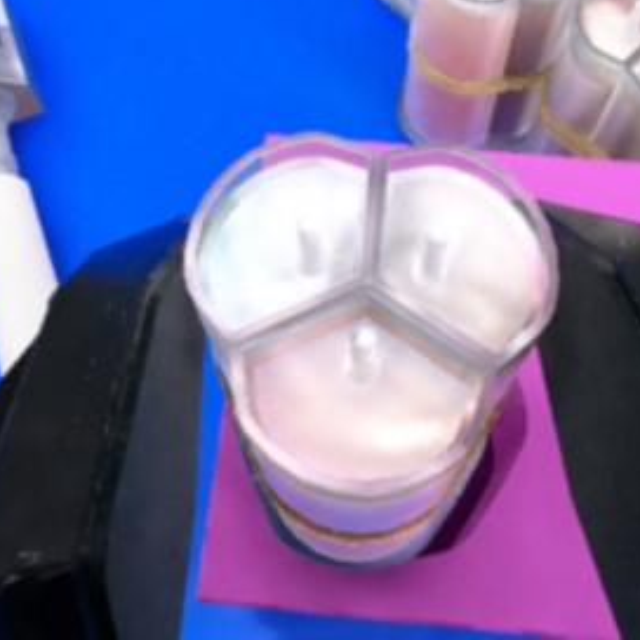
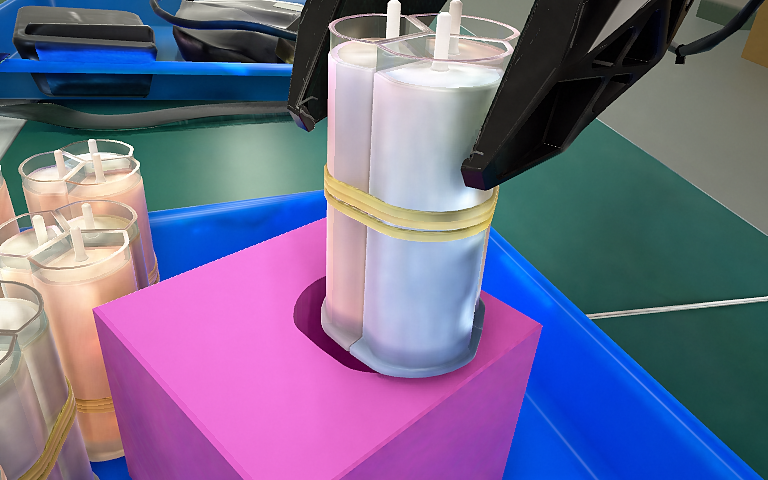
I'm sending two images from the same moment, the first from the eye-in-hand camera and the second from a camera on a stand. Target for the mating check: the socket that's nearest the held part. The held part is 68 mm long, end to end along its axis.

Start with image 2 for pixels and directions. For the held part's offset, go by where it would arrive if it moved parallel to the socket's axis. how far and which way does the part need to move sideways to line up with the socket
6.4 mm left
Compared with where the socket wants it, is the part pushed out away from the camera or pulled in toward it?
Pulled in
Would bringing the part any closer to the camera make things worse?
Yes
